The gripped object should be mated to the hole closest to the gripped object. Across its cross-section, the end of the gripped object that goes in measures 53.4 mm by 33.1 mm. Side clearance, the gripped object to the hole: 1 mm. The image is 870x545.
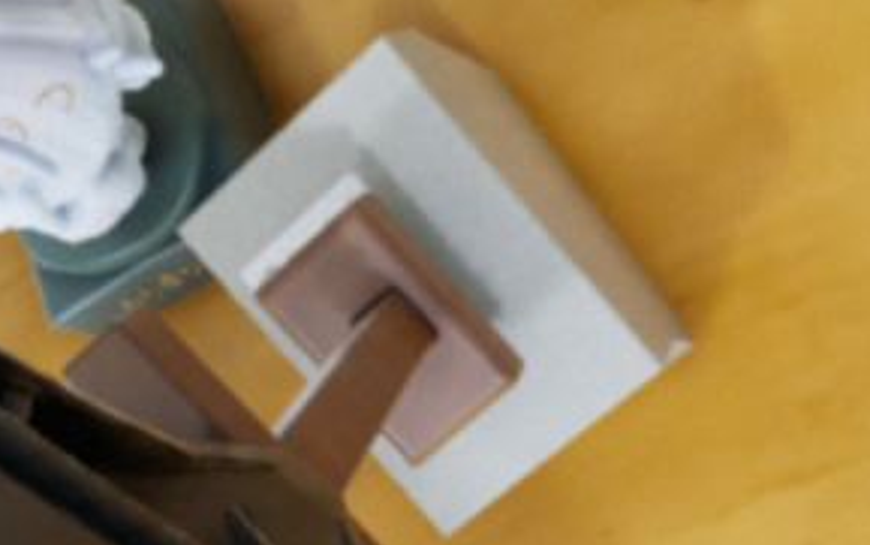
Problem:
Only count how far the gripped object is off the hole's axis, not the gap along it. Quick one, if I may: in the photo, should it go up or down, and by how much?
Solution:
Down, 6.4 mm
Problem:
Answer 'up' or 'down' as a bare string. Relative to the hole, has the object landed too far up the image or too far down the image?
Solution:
up
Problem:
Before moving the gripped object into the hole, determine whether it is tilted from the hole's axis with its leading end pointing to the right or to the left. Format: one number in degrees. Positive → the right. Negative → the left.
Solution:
-5
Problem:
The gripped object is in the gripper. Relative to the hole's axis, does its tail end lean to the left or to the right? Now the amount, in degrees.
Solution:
5 degrees right
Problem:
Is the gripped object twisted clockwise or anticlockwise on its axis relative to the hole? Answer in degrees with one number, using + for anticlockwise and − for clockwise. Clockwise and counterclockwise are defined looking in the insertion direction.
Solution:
1
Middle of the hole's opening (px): (379, 321)
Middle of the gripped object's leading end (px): (396, 323)
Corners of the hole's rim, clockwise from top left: (255, 280), (354, 190), (504, 364), (402, 447)
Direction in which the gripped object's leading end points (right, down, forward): [0.09, -0.29, 0.95]
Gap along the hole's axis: 0.0258 m
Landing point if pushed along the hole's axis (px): (425, 298)
